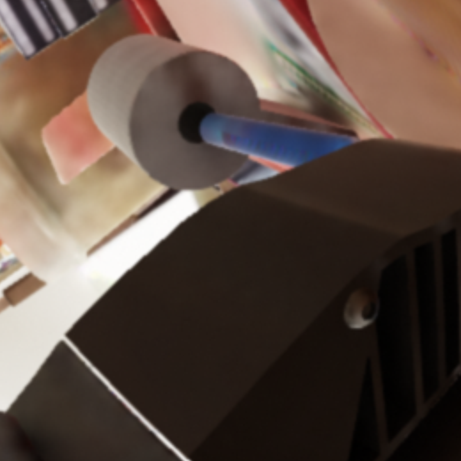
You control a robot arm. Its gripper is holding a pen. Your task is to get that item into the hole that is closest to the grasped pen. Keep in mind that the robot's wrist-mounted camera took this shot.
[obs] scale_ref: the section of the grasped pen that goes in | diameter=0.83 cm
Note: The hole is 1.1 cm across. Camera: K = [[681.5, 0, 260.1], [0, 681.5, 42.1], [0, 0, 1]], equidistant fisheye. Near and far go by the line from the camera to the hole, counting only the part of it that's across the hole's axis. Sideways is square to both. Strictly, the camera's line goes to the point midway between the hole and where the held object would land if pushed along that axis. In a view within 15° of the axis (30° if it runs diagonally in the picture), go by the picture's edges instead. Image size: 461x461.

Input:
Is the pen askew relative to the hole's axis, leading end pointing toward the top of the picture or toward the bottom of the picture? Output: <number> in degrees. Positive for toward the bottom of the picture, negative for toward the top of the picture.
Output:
+8

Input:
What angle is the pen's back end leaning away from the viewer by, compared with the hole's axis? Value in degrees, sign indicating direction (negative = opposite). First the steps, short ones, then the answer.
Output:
Leading end at (208, 127)
30 mm back along its center line: (278, 143)
If it were straight, that would be at (262, 156)
The difference has a component of 7.8 px away from the viewer
At about 3.91 px/mm, that's 7.8 / 3.91 = 2.0 mm
Its back end leans asin(2.0 / 30) = 4° that way, so its leading end points toward the viewer
Final answer: +4

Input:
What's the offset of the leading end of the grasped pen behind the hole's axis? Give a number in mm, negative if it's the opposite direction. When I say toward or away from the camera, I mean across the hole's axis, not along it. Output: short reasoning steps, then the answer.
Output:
Leading end at (208, 127), hole at (197, 122)
Gap along the axis ≈ 0.9 mm
Pushed straight in, it lands at (207, 126)
Its miss has a component of 10.0 px away from the viewer
Scale that way ≈ 3.53 px/mm
Offset = 10.0 / 3.53 = 2.8 mm
Final answer: +2.8
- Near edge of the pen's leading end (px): (198, 121)
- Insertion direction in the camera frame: [-0.46, -0.10, 0.88]
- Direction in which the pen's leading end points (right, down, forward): [-0.57, -0.01, 0.82]
